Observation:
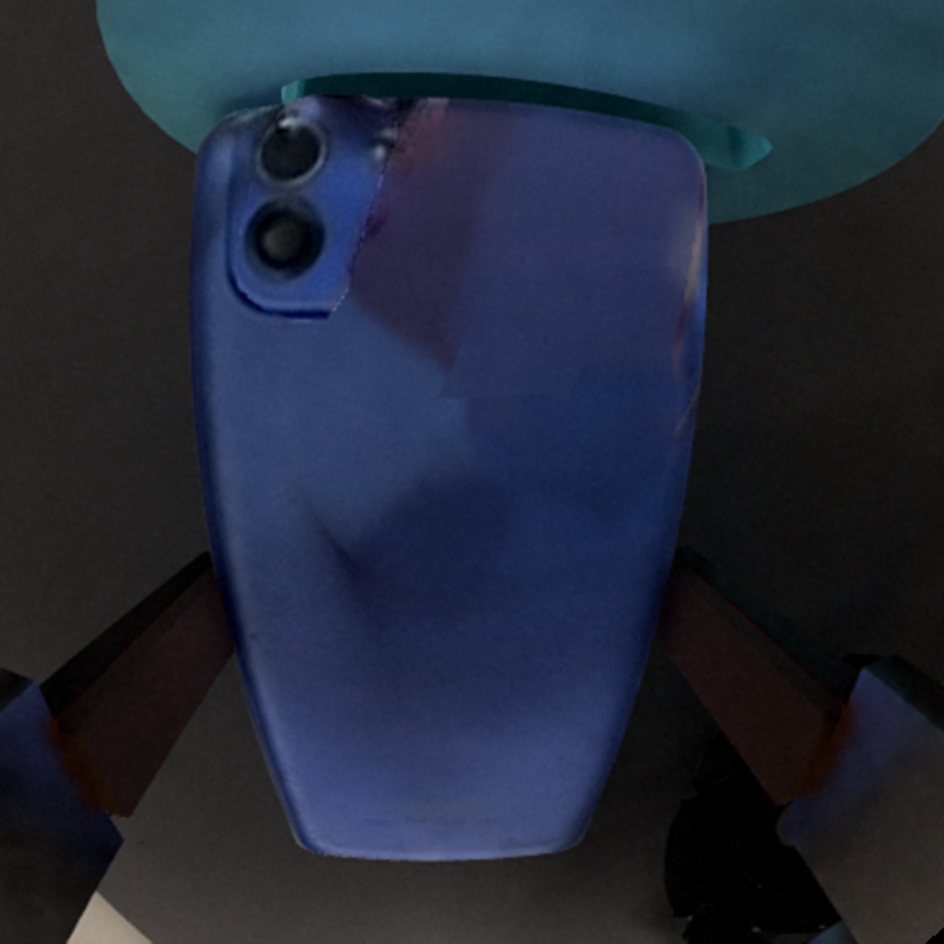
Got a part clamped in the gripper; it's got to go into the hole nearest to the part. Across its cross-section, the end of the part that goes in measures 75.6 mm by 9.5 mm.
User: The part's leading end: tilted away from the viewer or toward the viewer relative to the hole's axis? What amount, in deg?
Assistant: 8° toward

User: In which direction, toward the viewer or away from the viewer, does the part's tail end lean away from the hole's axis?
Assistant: away

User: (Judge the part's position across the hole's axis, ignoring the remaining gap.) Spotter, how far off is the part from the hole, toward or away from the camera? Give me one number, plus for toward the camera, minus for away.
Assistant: +6 mm
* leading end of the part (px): [456, 101]
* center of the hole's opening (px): [546, 109]
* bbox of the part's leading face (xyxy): [226, 86, 675, 137]
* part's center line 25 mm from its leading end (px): [451, 268]
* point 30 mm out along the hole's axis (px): [548, 291]
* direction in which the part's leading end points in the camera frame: [0.02, -0.98, -0.22]
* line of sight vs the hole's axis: 57°
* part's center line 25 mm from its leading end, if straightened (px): [450, 263]
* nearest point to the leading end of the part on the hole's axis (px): [546, 124]
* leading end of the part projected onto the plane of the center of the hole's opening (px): [456, 85]
